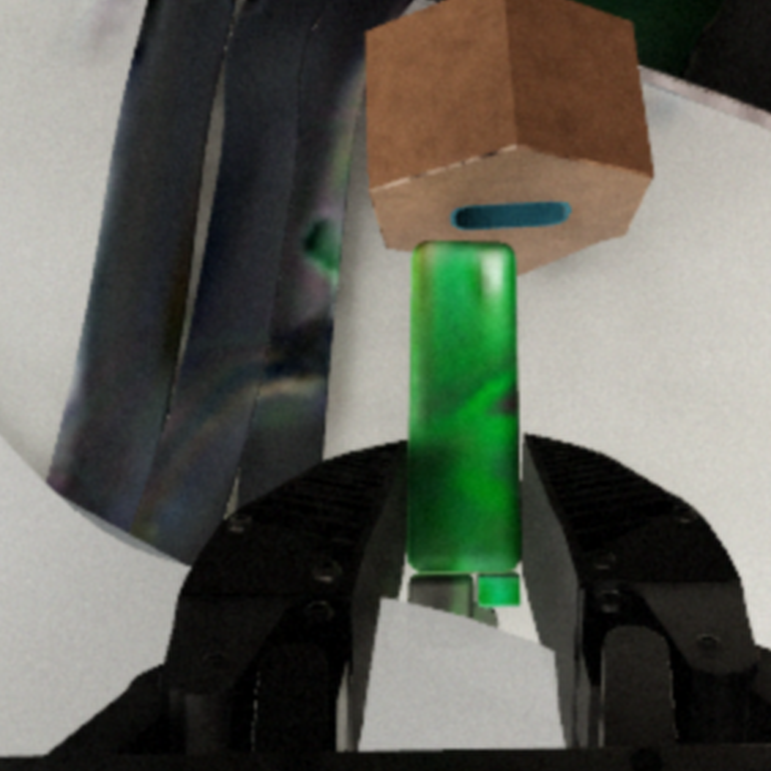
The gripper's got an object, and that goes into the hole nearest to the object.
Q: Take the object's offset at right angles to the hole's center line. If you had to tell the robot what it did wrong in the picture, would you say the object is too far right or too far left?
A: I'd say it's too far left.
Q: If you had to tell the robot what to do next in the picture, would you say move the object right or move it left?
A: I'd say move it right.
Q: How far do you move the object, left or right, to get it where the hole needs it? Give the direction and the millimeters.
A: 11.0 mm right
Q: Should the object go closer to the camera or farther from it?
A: Farther
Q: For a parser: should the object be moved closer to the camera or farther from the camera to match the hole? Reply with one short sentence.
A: It should be moved farther from the camera.
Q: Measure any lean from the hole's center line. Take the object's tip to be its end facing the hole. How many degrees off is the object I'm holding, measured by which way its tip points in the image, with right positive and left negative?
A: 4°
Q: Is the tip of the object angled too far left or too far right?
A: Too far right
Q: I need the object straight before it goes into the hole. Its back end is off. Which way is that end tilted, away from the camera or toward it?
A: Away from the camera.
